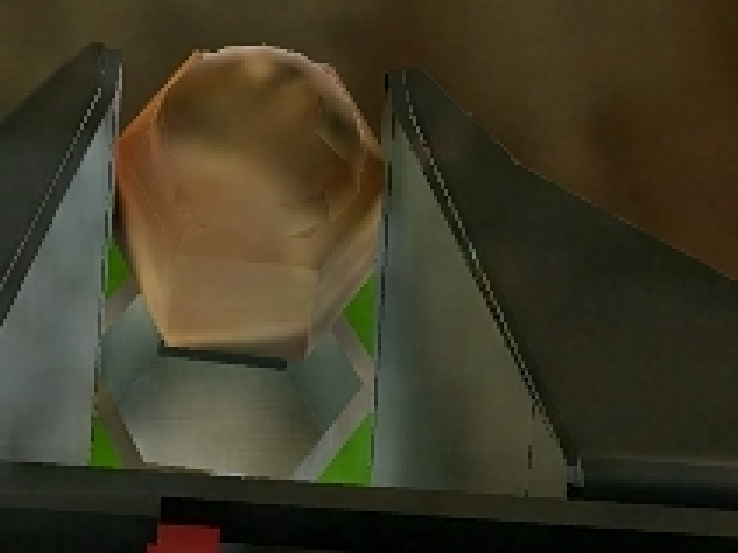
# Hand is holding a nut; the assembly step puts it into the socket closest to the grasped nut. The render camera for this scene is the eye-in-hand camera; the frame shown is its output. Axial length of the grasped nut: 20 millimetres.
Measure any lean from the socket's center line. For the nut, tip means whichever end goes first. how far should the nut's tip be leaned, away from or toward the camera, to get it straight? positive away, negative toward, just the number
-8°
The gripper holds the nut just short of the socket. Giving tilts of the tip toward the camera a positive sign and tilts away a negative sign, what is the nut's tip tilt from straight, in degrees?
-8°
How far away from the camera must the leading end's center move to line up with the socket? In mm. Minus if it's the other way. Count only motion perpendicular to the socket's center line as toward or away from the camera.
0.2
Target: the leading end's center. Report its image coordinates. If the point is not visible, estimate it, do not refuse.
(243, 259)
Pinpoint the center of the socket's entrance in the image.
(225, 367)
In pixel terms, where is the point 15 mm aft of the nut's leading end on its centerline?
(256, 147)
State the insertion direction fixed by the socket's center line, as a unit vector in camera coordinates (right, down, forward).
[-0.05, 0.72, 0.69]
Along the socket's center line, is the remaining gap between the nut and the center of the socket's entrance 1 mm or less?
No
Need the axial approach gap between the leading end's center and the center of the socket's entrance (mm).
13.7 mm
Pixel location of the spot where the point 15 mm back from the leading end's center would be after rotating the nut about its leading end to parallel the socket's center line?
(261, 124)
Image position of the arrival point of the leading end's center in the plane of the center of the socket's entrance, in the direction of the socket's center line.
(229, 370)
